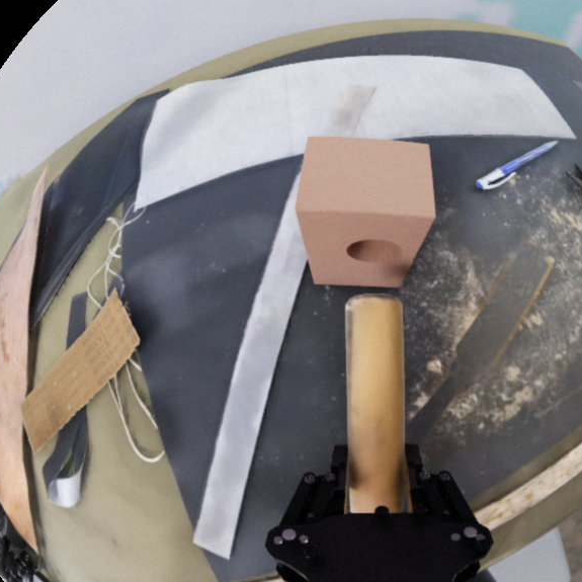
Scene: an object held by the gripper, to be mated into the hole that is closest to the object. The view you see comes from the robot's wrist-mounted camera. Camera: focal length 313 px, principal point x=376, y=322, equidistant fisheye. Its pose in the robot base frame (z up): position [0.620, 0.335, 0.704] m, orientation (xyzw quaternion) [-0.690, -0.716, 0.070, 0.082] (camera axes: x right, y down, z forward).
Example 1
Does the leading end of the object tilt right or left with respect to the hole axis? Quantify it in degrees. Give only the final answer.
Left, 1.4°
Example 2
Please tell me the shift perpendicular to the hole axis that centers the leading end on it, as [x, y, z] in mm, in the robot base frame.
[0.0, -0.1, -0.1]
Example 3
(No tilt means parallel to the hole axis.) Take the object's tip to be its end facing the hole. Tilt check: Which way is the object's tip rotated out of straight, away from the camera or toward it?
The tip is rotated 4.4° toward the camera.
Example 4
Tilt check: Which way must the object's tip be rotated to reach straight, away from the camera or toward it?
The tip must be rotated 4.4° away from the camera.
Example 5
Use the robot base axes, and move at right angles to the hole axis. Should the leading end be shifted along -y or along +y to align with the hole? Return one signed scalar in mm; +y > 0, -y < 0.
0
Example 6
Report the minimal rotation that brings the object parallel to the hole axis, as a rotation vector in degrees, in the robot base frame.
[0, -4, -1]
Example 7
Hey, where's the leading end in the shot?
x=373, y=298
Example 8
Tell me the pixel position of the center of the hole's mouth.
x=374, y=251
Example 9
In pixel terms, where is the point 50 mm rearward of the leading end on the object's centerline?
x=374, y=388
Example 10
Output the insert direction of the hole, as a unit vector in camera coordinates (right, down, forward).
[0.02, -0.98, 0.21]
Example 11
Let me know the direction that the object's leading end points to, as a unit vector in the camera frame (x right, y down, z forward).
[-0.01, -0.99, 0.14]
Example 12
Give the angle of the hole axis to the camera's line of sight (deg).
64.6°
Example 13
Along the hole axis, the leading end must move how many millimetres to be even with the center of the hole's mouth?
29 mm
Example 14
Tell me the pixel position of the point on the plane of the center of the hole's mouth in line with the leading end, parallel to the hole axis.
x=374, y=251
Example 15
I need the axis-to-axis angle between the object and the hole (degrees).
4.6°
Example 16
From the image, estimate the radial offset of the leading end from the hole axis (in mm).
0 mm
